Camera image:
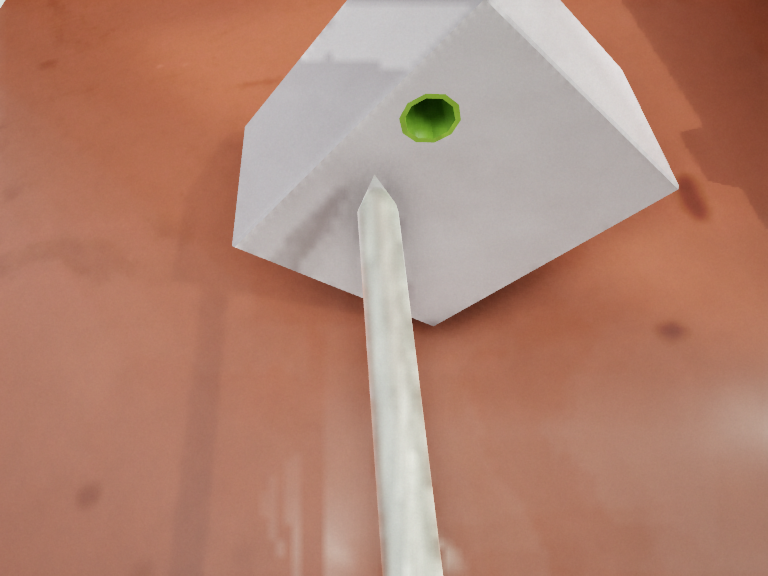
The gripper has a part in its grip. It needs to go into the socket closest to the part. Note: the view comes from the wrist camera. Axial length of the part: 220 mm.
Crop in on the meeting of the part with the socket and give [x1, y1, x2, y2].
[210, 70, 550, 410]
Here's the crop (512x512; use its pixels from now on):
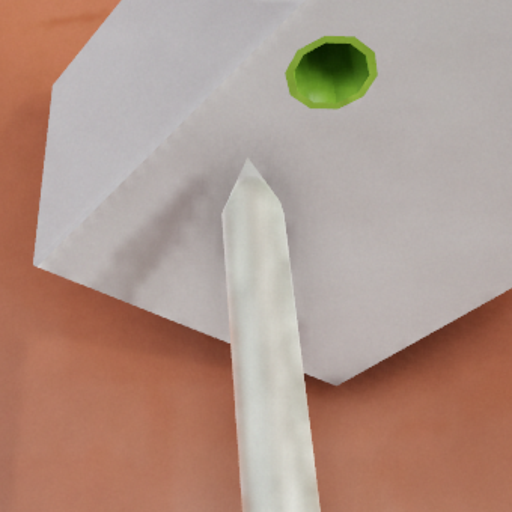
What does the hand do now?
Move the part 7.4 mm right and 3.6 mm to the near side. Then guide it straight in.
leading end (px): (247, 157)
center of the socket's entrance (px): (331, 74)
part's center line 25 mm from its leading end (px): (274, 440)
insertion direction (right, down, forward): [-0.07, -0.84, 0.54]
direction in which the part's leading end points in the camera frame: [-0.08, -0.84, 0.54]
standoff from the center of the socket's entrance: 4.2 mm
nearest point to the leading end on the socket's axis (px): (337, 111)
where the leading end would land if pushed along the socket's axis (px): (244, 120)
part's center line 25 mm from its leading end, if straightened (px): (269, 439)
